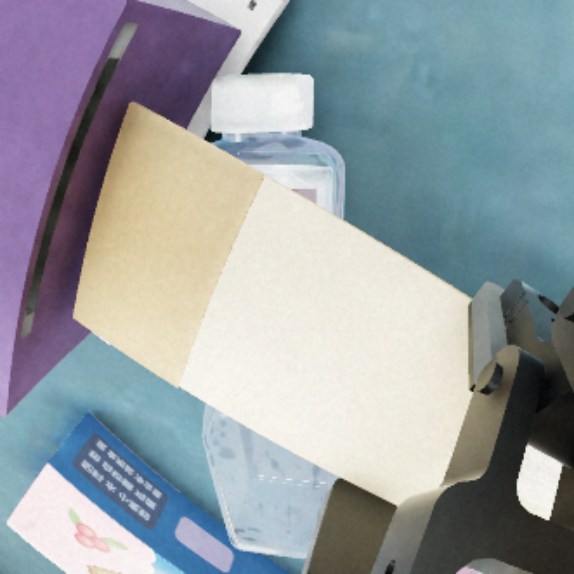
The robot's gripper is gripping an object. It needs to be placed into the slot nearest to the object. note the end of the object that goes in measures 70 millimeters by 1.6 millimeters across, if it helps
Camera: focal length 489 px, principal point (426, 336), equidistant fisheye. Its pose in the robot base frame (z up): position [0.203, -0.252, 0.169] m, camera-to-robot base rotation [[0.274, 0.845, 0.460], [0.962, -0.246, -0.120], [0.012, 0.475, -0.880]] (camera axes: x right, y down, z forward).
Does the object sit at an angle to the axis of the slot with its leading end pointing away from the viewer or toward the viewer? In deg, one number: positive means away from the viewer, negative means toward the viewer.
5.5

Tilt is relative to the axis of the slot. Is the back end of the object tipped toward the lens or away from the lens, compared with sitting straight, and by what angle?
Toward the lens, 5.5°
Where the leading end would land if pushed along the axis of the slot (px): (85, 213)
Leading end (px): (93, 219)
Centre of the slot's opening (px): (58, 200)

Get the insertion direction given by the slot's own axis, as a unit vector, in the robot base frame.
[-0.79, -0.61, 0.00]

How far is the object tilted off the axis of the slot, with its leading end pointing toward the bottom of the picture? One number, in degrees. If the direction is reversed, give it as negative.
0.2
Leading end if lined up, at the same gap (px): (67, 206)

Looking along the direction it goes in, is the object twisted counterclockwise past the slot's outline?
Yes.

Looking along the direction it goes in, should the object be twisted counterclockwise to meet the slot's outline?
No.
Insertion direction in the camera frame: [-0.81, -0.52, -0.29]
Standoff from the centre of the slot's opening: 0.0032 m

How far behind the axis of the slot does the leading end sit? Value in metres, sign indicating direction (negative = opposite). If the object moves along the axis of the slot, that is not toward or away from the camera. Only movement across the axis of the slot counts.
0.0188

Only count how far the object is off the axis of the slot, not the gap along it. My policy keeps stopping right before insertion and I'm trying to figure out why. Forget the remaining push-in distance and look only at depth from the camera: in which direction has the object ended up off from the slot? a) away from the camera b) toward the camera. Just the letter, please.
a

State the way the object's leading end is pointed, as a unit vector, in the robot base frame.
[-0.75, -0.65, -0.08]
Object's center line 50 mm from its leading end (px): (237, 313)
